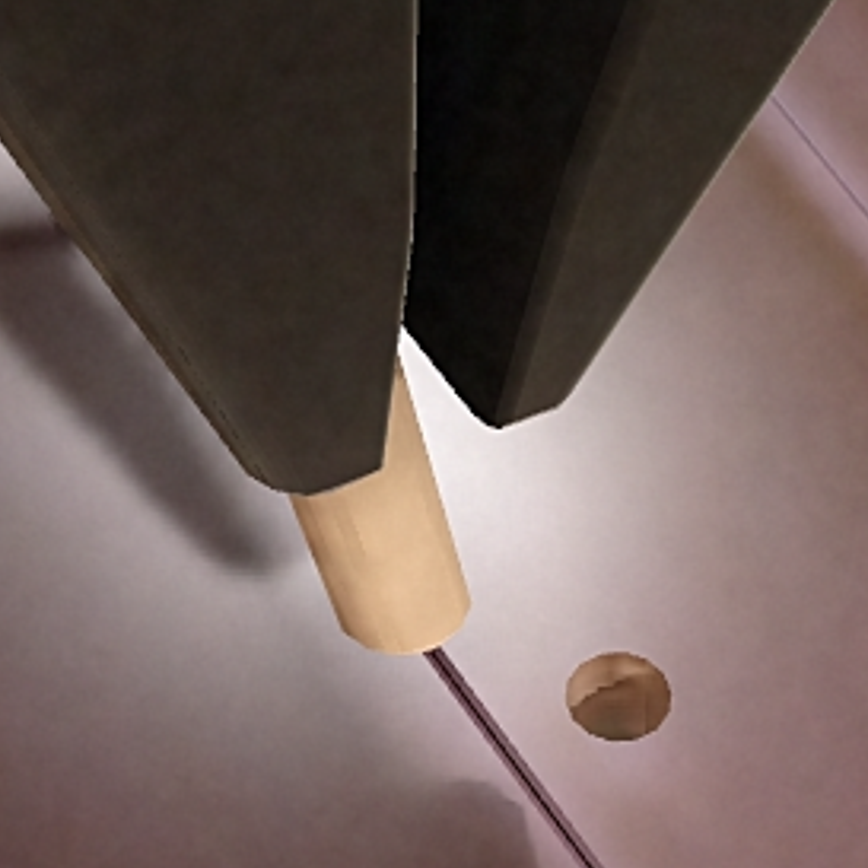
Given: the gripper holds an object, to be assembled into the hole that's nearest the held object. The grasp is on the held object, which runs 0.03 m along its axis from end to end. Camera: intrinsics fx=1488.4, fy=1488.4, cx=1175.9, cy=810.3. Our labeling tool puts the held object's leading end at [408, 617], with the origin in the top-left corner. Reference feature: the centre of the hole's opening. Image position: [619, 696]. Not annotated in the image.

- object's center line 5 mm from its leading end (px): [381, 539]
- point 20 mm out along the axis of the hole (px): [619, 486]
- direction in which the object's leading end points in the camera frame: [-0.17, 0.58, 0.80]
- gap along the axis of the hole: 9.6 mm
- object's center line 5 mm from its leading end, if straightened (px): [394, 560]
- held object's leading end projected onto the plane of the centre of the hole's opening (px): [430, 709]
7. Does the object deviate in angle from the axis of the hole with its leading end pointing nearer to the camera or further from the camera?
nearer
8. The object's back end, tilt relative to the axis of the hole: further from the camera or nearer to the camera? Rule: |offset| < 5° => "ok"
further
